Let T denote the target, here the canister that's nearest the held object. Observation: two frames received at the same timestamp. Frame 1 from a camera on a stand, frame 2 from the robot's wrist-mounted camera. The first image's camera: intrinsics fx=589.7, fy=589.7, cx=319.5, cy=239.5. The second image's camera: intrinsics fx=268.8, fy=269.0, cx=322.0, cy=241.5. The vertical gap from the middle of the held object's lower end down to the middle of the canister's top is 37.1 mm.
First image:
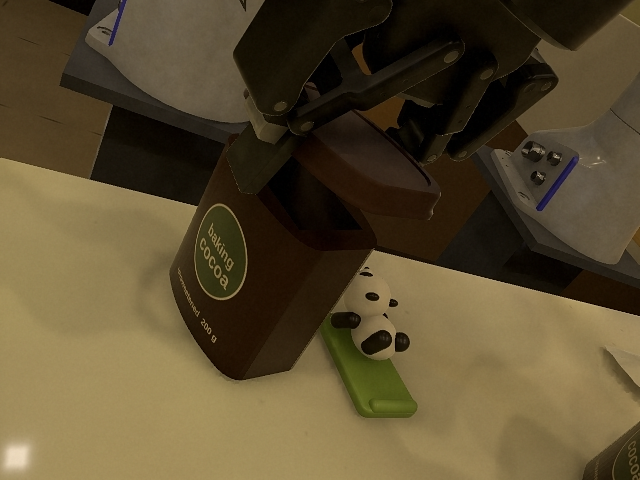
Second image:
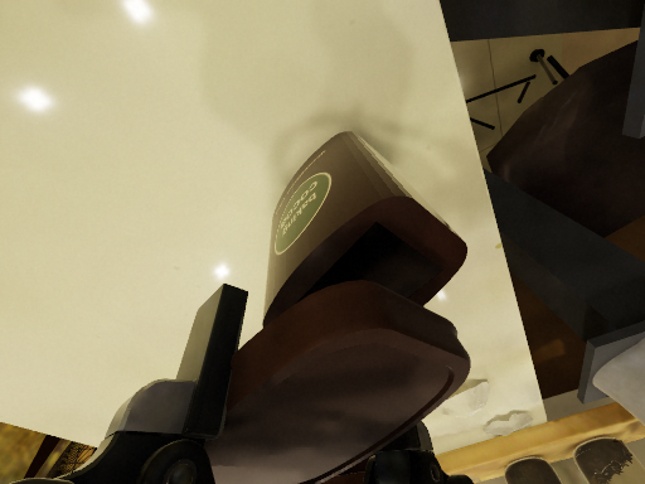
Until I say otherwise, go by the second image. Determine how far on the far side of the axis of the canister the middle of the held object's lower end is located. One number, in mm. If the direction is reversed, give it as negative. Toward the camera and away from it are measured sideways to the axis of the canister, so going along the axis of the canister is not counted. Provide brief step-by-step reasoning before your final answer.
The second image: leading end at (311, 395), canister at (359, 295)
The first image: leading end at (334, 152), canister at (301, 188)
Let g be the gap along the axis, d the offset away from the second image's camera, and s the offset to the right in the second image
s ≈ -25.0 mm
In the second image it looks 27.6 mm out along the axis: 0.74 g + 0.66 d + 0.09 s = 27.6
In the first image it looks 4.9 mm across the axis (right is positive): 1.0 d - 0.06 s = 4.9
Solving: g = 37.3 mm, d = 3.4 mm
Answer: 3.4
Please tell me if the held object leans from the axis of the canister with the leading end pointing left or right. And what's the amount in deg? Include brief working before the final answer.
Leading end at (311, 395)
10 mm back along its center line: (317, 427)
If it were straight, that would be at (314, 428)
The difference has a component of 3.4 px right
At about 3.23 px/mm, that's 3.4 / 3.23 = 1.1 mm
Its rear end leans asin(1.1 / 10) = 6° that way, so its leading end points left
Answer: left, 6 degrees
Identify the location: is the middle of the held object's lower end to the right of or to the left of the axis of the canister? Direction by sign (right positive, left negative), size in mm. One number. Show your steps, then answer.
Leading end at (311, 395), canister at (359, 295)
Gap along the axis ≈ 37.1 mm
Pushed straight on, it lands at (305, 310)
Its miss has a component of 55.6 px left
Scale that way ≈ 2.23 px/mm
Offset = 55.6 / 2.23 = 24.9 mm
Answer: -24.9
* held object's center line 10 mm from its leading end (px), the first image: (345, 133)
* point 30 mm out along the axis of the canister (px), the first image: (327, 141)
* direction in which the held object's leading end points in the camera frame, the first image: [-0.47, 0.78, 0.42]
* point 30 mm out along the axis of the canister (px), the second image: (377, 357)
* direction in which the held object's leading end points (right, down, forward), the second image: [-0.21, -0.56, 0.80]
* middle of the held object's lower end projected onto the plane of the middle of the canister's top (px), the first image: (298, 214)
